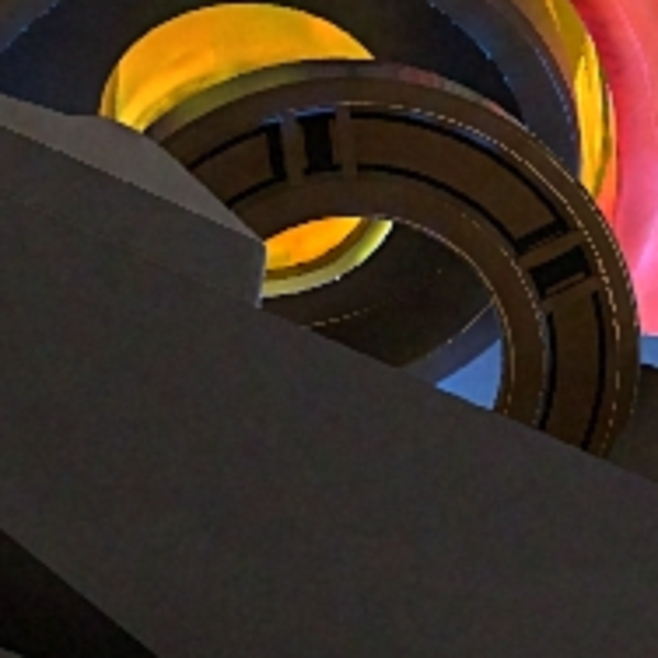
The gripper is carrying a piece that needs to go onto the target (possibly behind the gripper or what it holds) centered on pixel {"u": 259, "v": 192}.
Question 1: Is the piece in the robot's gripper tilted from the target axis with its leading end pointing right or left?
Left

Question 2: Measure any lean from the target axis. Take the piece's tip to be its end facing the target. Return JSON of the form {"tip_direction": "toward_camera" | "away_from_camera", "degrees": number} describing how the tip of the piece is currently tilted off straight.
{"tip_direction": "away_from_camera", "degrees": 25}

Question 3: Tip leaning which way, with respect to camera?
Away from the camera.

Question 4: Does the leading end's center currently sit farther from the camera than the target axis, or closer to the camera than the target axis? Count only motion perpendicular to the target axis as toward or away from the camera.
Farther

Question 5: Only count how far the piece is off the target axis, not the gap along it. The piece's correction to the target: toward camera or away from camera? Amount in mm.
Toward camera, 3.9 mm.

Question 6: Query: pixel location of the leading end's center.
(334, 337)

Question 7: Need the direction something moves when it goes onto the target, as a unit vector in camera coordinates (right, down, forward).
[-0.10, -0.69, 0.72]

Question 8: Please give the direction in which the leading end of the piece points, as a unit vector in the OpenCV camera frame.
[-0.20, -0.31, 0.93]

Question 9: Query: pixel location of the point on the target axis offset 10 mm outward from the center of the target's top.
(260, 286)

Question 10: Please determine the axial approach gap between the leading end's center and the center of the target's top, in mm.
11.1

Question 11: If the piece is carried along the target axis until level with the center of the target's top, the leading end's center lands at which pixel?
(329, 232)

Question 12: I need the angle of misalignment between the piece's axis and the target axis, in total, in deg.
26
